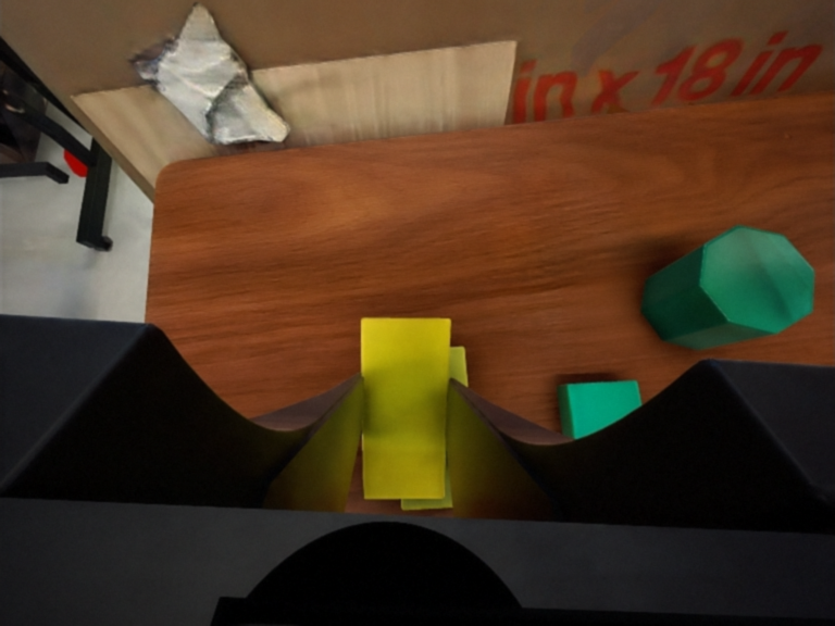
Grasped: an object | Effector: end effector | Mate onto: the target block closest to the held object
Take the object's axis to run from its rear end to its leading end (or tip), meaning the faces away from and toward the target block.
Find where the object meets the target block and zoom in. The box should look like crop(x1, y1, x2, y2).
crop(280, 280, 590, 590)
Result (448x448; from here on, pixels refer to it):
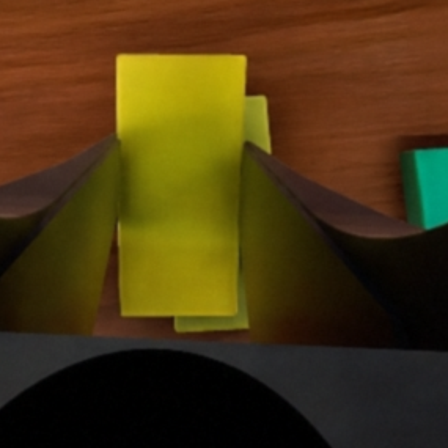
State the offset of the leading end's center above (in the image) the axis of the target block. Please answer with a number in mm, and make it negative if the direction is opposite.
5
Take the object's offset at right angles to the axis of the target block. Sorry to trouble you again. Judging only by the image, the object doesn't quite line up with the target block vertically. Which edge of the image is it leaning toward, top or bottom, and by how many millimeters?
Top, 5 mm
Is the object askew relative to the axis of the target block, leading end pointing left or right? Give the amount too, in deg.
4° left
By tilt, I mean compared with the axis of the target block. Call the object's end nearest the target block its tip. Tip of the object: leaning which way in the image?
Left
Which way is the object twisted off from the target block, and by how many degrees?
Clockwise, 3°
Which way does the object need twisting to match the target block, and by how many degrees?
Counterclockwise, 3°
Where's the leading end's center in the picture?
[180, 189]
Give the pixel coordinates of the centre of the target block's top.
[222, 208]
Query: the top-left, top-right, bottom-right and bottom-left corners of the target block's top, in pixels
[162, 100], [267, 93], [288, 328], [173, 334]
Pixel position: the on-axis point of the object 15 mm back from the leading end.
[181, 190]
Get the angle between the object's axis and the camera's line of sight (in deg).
1
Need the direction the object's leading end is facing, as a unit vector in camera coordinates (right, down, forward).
[-0.04, 0.25, 0.97]
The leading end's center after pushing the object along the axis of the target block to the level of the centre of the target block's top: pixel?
[182, 189]
